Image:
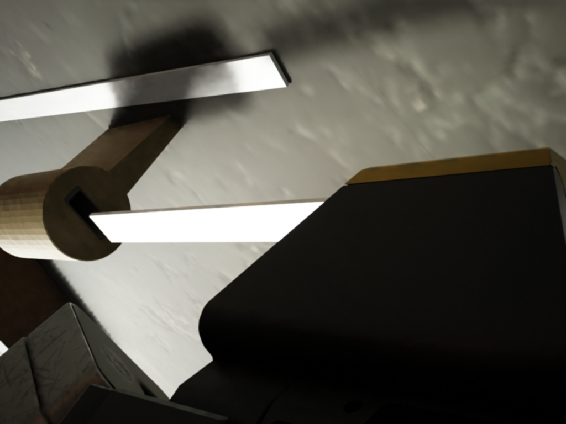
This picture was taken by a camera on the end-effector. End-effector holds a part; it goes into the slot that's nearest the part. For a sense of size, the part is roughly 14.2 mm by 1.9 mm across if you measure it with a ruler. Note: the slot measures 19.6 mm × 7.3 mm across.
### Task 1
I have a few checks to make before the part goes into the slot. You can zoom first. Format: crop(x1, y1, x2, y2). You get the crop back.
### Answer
crop(0, 170, 160, 330)
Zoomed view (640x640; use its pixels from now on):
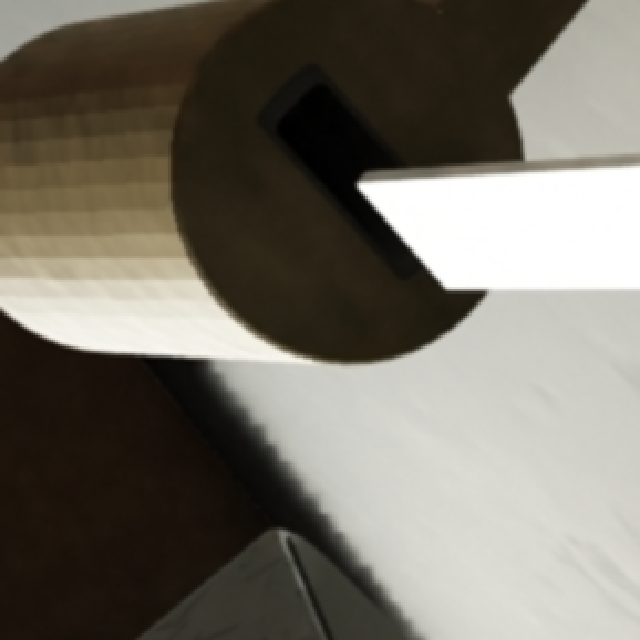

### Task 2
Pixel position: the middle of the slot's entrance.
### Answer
(359, 173)

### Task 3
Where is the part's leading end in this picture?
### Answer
(409, 230)

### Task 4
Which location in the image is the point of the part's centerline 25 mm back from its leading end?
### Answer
(553, 225)

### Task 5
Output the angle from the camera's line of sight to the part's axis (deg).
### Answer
29.6°

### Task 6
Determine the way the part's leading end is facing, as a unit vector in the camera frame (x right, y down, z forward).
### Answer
[-0.70, 0.03, 0.71]

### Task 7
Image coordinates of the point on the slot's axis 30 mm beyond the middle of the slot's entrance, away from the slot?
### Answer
(512, 165)

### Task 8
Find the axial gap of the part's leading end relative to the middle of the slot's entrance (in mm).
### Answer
21.0 mm

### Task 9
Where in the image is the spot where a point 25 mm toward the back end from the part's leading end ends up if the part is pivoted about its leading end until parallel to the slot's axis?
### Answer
(549, 228)

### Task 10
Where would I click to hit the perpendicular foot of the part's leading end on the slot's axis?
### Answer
(464, 167)

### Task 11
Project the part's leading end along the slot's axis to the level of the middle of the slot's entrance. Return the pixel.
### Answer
(305, 232)

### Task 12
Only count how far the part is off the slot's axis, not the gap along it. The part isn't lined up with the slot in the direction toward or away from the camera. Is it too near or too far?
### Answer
Too near

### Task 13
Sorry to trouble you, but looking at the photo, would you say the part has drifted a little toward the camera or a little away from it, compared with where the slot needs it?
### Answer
toward

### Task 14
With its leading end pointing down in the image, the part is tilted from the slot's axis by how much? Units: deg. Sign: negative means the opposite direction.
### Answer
0.5

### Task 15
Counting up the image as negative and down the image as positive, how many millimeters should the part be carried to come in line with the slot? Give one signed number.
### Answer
-5.9 mm

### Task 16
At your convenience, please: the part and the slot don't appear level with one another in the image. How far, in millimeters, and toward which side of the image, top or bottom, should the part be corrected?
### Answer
Toward the top, 5.9 mm

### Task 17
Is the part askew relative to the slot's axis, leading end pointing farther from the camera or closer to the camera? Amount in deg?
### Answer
closer, 0.9°

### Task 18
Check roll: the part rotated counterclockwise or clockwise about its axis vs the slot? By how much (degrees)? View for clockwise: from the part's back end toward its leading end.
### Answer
clockwise, 0.9°

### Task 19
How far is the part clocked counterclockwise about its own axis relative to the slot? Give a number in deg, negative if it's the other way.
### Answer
-0.9
